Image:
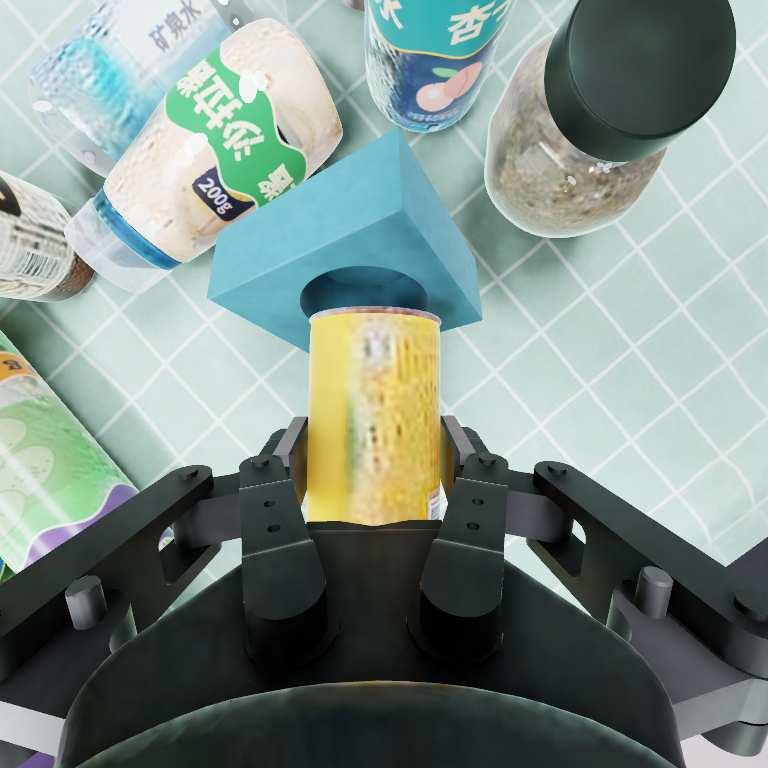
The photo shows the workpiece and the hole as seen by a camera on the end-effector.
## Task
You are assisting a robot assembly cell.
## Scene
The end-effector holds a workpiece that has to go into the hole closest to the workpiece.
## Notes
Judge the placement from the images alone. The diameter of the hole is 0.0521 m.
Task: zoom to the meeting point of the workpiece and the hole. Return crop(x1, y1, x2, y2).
crop(150, 130, 620, 600)
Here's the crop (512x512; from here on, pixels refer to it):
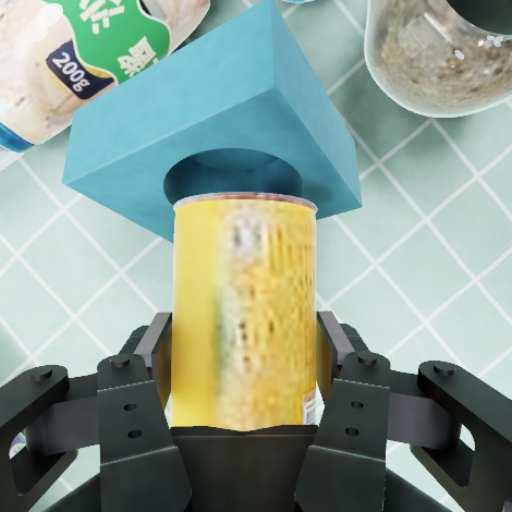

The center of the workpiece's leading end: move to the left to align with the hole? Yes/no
yes

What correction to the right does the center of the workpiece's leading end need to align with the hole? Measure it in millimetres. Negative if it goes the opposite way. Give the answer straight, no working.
-4

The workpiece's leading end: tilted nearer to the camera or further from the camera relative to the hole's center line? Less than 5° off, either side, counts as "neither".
nearer

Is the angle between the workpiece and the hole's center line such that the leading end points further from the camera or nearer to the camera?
nearer

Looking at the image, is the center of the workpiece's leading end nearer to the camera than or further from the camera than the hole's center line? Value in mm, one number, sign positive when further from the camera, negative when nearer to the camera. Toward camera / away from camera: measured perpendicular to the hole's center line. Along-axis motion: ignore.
-6

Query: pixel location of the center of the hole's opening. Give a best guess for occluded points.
[233, 192]

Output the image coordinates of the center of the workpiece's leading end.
[245, 207]

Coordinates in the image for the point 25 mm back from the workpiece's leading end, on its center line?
[245, 278]

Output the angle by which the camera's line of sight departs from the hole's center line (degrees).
58°

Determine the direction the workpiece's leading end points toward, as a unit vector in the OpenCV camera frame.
[0.01, -1.00, 0.03]

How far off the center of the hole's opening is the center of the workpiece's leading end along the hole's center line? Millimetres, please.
10 mm

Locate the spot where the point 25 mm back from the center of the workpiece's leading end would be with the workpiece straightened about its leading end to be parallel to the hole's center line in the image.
[246, 273]

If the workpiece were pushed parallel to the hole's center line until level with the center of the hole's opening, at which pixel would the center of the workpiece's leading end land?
[245, 183]

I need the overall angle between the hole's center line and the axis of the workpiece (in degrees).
19°
